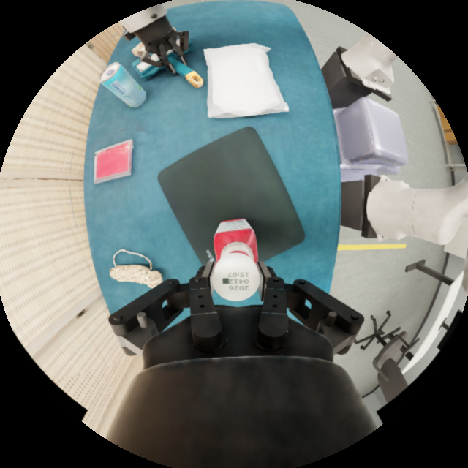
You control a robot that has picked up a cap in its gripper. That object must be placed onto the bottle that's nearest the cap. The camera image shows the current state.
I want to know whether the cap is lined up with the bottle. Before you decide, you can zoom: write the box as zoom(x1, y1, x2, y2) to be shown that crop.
zoom(190, 220, 290, 320)
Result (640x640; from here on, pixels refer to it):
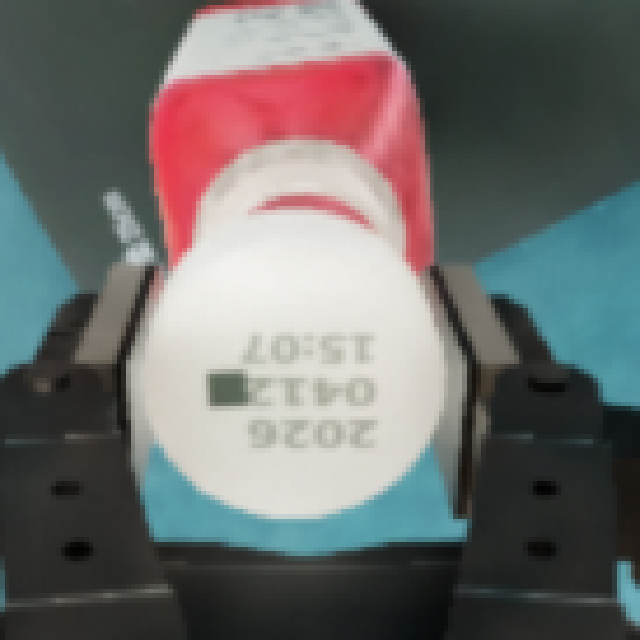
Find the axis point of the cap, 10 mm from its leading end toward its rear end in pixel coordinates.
[293, 369]
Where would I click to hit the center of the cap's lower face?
[292, 344]
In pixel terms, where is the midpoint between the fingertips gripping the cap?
[292, 339]
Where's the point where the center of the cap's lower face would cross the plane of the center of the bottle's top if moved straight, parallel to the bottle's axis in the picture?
[288, 259]
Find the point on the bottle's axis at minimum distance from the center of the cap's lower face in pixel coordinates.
[309, 362]
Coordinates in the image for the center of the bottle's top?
[302, 275]
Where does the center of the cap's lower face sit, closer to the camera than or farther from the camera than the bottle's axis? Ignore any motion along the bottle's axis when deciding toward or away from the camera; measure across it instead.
closer
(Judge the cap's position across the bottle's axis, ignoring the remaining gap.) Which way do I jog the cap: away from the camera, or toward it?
away
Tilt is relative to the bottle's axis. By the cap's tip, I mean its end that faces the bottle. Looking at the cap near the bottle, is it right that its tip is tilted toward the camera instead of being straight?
No
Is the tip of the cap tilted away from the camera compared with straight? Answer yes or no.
yes
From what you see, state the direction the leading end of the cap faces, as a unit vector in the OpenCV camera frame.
[-0.01, -0.11, 0.99]
